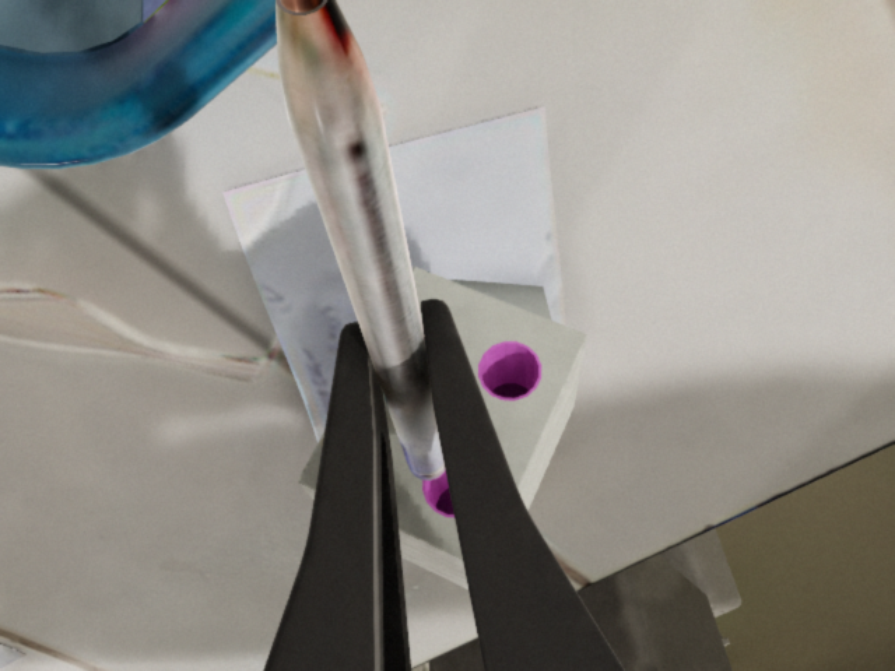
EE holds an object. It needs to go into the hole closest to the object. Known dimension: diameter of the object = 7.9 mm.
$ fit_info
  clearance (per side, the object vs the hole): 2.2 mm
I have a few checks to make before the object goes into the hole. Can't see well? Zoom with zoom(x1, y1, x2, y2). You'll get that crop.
zoom(330, 340, 530, 540)
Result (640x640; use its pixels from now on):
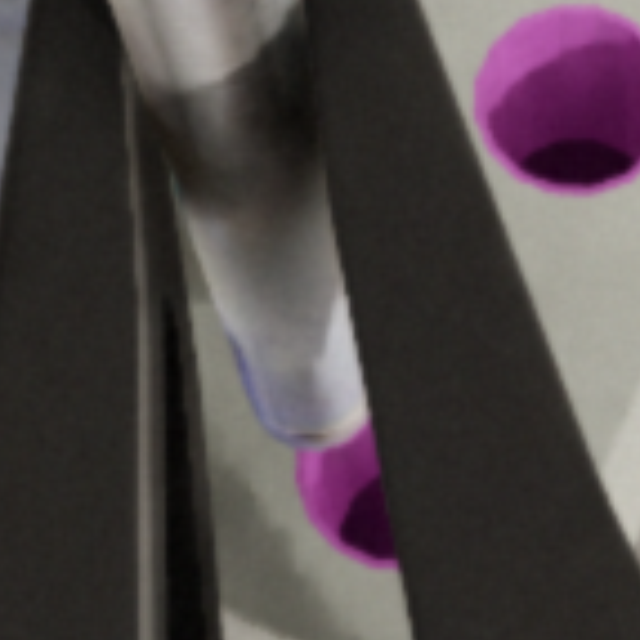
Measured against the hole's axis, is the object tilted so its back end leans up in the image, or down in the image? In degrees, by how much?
0.9 degrees up
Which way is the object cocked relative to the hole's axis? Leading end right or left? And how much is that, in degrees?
1.0 degrees left
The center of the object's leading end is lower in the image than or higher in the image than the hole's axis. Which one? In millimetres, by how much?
2.2 mm higher
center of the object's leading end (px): (312, 388)
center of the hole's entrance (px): (402, 463)
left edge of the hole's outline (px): (304, 465)
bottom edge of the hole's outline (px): (402, 562)
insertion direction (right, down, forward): [0.07, 0.39, 0.92]
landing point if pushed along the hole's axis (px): (328, 432)
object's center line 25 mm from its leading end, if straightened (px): (269, 262)
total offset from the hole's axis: 5.2 mm
